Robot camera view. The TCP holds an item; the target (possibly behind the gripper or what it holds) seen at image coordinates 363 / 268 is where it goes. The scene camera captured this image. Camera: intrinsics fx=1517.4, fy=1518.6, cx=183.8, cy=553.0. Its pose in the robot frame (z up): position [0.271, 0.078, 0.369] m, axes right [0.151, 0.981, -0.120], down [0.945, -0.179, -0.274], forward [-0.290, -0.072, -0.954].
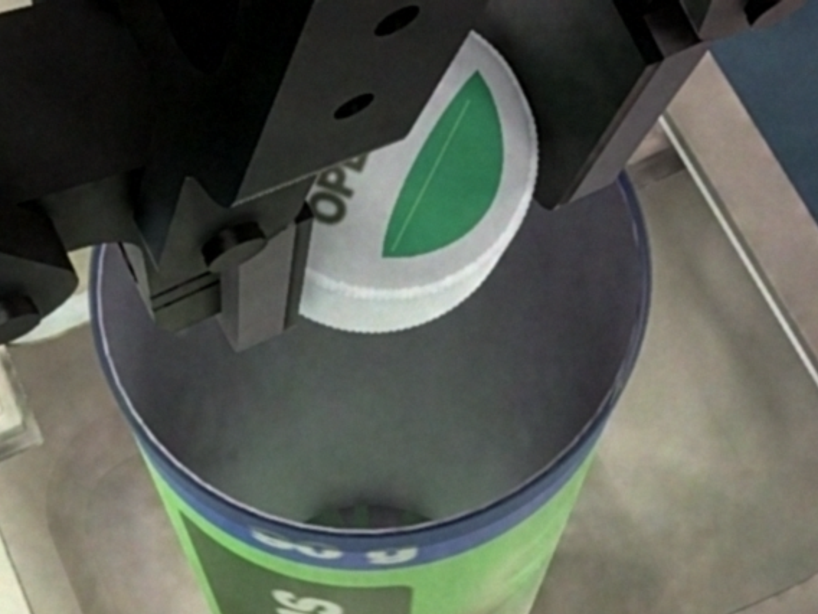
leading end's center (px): [370, 191]
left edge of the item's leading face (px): [227, 192]
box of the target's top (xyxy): [87, 23, 653, 538]
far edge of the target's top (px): [361, 23]
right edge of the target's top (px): [654, 258]
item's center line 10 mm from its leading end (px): [381, 160]
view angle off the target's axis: 26°
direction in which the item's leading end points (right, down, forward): [0.01, 0.08, 1.00]
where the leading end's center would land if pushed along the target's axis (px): [370, 268]
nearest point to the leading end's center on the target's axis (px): [362, 191]
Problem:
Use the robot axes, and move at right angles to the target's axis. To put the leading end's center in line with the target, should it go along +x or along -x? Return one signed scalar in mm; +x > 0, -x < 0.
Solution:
-0.2
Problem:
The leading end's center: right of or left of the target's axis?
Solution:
right
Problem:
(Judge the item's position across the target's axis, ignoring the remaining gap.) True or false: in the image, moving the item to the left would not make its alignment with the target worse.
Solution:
True
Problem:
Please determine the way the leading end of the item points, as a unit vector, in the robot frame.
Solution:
[-0.22, -0.08, -0.97]
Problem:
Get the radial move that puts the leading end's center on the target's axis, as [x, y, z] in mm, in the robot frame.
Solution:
[-0.2, -0.8, 0.0]
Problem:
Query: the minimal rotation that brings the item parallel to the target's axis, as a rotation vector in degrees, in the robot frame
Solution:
[5, -12, 0]
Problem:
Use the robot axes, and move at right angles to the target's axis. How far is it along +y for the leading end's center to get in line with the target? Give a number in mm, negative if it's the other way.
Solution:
-0.8
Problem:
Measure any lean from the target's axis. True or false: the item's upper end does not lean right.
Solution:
false
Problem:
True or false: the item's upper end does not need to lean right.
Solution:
true
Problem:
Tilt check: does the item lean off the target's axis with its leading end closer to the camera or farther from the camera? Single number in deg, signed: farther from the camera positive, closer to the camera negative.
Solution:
11
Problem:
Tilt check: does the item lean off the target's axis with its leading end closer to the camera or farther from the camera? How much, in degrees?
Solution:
farther, 11°
